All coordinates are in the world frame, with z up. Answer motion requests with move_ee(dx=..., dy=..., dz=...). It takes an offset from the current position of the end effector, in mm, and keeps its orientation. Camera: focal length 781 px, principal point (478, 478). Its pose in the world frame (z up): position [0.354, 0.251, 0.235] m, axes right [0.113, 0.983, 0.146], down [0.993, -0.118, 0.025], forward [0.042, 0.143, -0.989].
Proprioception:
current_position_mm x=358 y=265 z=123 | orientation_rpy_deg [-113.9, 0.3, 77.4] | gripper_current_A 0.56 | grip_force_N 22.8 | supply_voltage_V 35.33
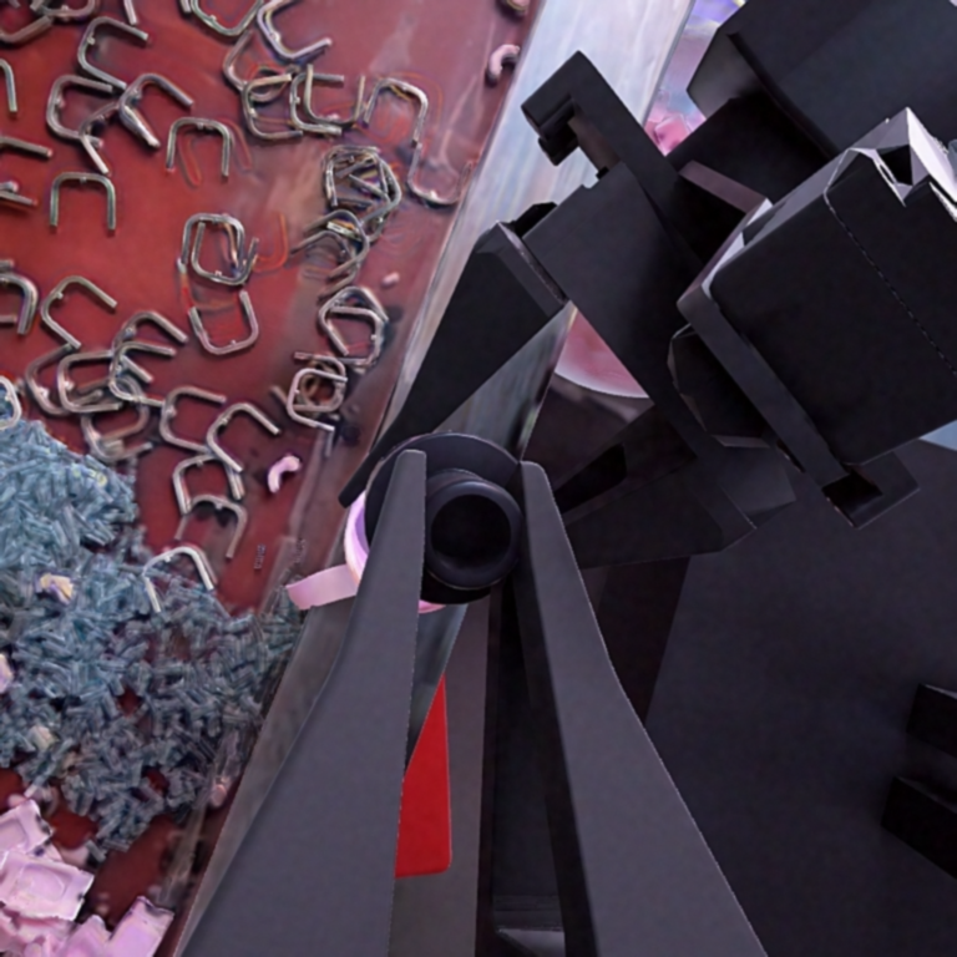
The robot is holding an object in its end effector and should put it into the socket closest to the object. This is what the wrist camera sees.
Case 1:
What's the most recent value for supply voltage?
35.33 V
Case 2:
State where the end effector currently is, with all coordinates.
x=358 y=265 z=123
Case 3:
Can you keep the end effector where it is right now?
move_ee(dx=0, dy=0, dz=0)
